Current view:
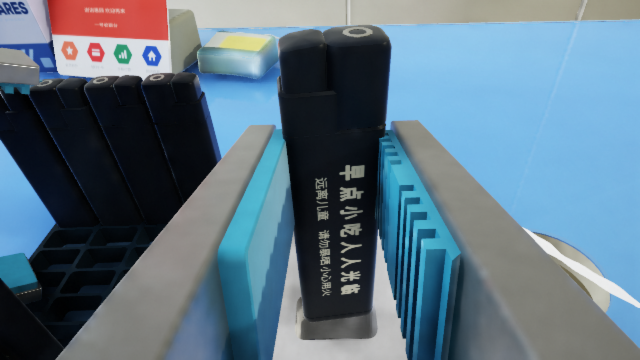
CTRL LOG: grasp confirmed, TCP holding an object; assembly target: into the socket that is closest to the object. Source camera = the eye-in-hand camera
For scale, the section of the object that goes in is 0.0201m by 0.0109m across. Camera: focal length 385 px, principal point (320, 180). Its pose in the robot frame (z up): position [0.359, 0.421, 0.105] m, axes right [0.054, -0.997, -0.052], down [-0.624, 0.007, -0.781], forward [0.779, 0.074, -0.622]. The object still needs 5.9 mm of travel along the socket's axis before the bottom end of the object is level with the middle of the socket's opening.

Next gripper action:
Roll the object 7° clockwise, as seen from its top. Then slide it straight in.
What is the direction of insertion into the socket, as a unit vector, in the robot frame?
[0.00, 0.00, -1.00]
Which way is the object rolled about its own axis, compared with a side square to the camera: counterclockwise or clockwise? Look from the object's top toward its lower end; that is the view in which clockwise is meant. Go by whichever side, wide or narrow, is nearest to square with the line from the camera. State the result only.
Counterclockwise
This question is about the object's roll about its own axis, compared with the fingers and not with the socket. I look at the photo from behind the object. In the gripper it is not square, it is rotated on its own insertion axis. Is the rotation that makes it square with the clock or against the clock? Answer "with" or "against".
with
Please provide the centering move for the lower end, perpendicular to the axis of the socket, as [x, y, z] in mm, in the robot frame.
[-0.1, 0.4, 0.0]
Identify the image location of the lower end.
(336, 304)
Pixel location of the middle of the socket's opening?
(335, 315)
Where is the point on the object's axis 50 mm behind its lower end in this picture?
(333, 167)
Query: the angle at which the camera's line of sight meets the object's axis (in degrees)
34°
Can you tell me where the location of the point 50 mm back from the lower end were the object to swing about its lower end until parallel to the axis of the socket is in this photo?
(330, 169)
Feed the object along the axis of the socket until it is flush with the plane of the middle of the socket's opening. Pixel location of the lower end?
(337, 315)
